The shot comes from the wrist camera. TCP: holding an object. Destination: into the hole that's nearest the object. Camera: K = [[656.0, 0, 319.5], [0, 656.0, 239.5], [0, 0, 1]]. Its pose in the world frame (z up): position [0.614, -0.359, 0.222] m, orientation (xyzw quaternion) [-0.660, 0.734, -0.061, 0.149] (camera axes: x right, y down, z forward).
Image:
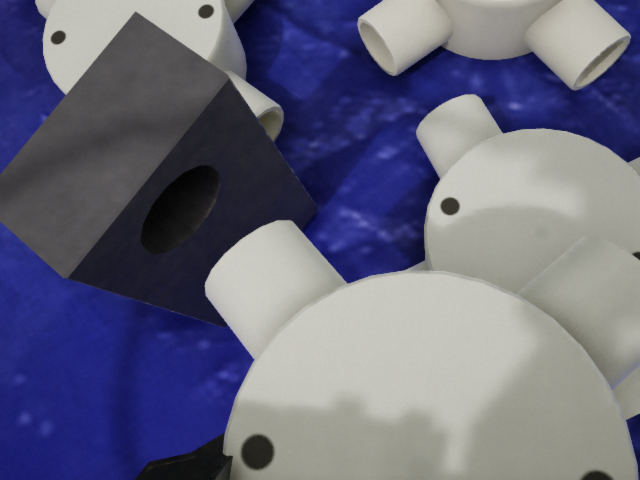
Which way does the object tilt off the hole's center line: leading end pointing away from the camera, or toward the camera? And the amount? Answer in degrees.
Away, 1 degree
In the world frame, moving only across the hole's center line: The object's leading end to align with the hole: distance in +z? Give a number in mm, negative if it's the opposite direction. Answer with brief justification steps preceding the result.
Move down in the image ≈ 1.1 mm, along [-0.72, 0.69, -0.05]
Move away from the camera ≈ 6.8 mm, along [0.04, -0.04, -1.00]
z: 1.1 × -0.05 + 6.8 × -1.0 = -6.9 mm
Answer: -6.9
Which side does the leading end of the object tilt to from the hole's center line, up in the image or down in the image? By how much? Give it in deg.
Up, 12 degrees
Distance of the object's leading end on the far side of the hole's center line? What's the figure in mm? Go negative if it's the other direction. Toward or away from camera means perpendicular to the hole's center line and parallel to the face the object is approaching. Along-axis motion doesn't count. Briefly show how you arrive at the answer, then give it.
Leading end at (250, 258), hole at (182, 210)
Gap along the axis ≈ 23.5 mm
Pushed straight in, it lands at (174, 198)
Its miss has a component of 14.1 px toward the camera
Scale that way ≈ 2.07 px/mm
Offset = 14.1 / 2.07 = 6.8 mm
Answer: -6.8
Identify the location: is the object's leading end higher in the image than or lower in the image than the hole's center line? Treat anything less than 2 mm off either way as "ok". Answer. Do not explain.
ok
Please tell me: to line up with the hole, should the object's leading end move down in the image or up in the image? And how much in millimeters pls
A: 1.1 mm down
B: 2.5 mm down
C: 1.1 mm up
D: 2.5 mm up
A
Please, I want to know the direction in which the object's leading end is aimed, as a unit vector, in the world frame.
[0.83, 0.56, 0.00]
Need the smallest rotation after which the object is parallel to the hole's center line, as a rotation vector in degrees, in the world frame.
[0, 0, 12]
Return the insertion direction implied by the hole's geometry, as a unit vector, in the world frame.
[0.69, 0.72, 0.00]
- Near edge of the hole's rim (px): (160, 193)
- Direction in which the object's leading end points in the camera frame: [-0.63, -0.72, 0.31]
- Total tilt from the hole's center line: 12 degrees
